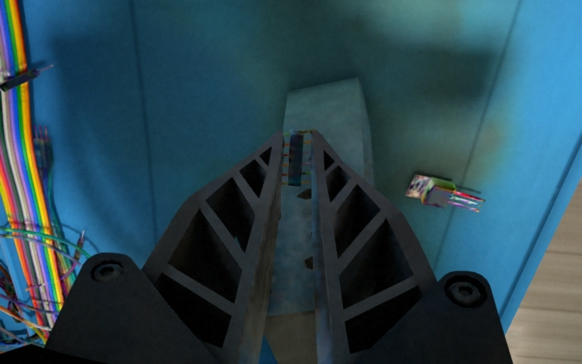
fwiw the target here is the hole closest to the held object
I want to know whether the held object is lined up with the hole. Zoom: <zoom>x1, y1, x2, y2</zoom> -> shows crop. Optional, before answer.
<zoom>240, 110, 370, 240</zoom>
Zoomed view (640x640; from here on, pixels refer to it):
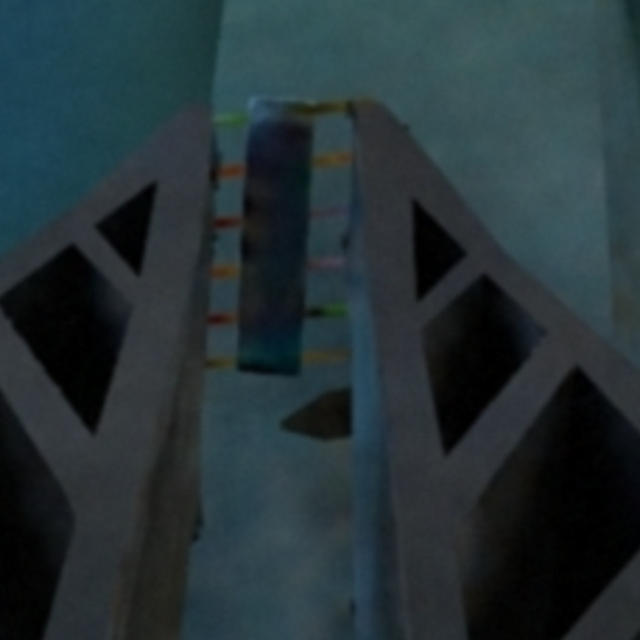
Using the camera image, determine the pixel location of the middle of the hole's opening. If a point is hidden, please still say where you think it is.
(371,408)
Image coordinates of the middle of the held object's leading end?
(279,373)
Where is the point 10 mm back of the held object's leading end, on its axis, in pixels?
(289,218)
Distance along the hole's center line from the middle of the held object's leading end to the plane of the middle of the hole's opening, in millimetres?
3.0 mm
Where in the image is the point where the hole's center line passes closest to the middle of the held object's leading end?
(357,364)
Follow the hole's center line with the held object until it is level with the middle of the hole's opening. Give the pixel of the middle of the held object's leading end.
(293,416)
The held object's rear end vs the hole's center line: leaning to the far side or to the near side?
Near side
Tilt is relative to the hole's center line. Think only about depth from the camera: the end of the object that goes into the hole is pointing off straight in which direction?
Away from the camera
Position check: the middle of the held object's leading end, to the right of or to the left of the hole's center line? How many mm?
4.0 mm left
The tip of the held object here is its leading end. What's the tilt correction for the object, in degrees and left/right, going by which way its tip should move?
17° right
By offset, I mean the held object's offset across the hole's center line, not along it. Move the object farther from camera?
No
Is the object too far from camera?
Yes
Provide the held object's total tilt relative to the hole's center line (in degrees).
18
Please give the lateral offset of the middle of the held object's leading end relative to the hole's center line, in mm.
4.3
